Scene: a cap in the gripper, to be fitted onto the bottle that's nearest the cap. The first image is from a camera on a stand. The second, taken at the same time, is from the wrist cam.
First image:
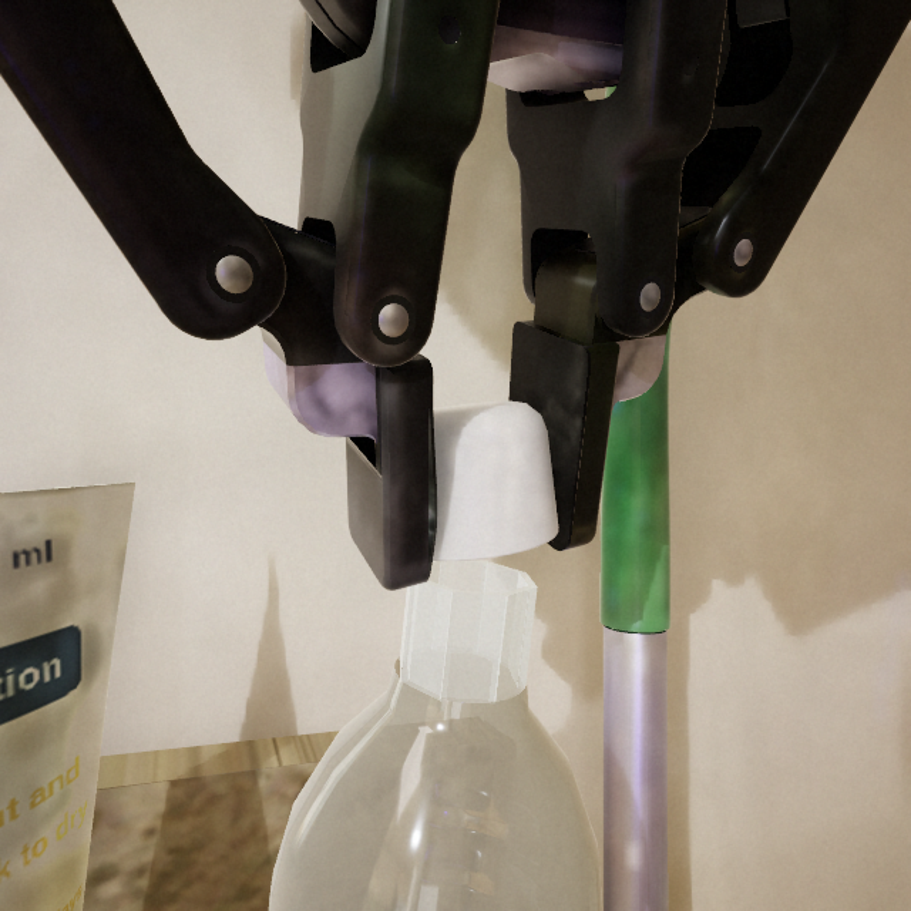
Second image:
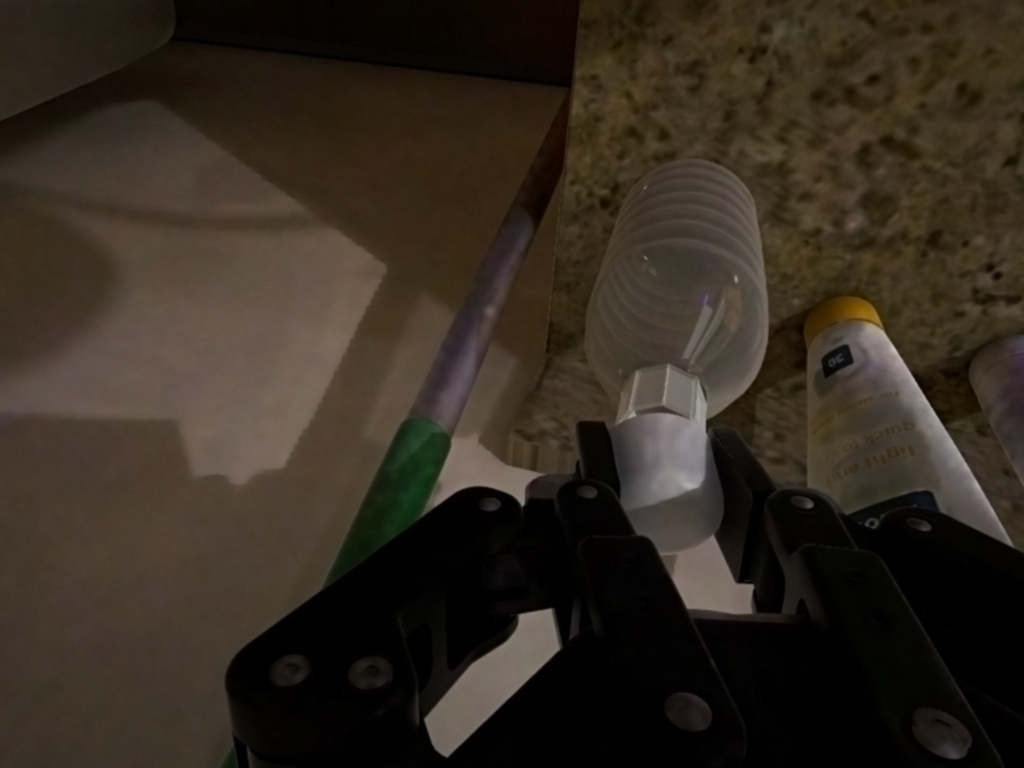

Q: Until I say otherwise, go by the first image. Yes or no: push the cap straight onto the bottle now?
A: No. Tilt the cap's tail end 12 degrees right and 3 degrees away from the camera, pivoting on its leading end. Then guide it straight on.

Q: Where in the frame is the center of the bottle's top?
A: [471, 574]

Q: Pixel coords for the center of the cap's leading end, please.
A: [476, 537]

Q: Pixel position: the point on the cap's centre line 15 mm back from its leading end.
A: [467, 454]

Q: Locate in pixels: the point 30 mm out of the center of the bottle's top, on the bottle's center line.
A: [490, 405]

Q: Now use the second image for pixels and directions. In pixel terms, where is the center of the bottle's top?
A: [658, 437]

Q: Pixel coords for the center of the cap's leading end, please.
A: [654, 454]

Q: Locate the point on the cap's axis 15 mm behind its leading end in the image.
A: [661, 499]

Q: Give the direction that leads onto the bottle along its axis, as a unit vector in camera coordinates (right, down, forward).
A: [0.26, -0.55, 0.80]

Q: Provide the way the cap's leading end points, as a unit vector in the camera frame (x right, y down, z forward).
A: [0.05, -0.62, 0.79]

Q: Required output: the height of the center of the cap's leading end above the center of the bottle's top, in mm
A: 6.5 mm

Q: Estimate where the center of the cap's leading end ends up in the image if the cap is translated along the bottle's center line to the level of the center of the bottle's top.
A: [656, 438]

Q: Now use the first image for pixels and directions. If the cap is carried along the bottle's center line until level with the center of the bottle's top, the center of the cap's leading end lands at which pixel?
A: [472, 573]

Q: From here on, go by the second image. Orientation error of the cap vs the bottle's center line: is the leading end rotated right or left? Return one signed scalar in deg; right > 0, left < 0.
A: -12

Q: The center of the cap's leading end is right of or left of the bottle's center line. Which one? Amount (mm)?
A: Left, 0.5 mm
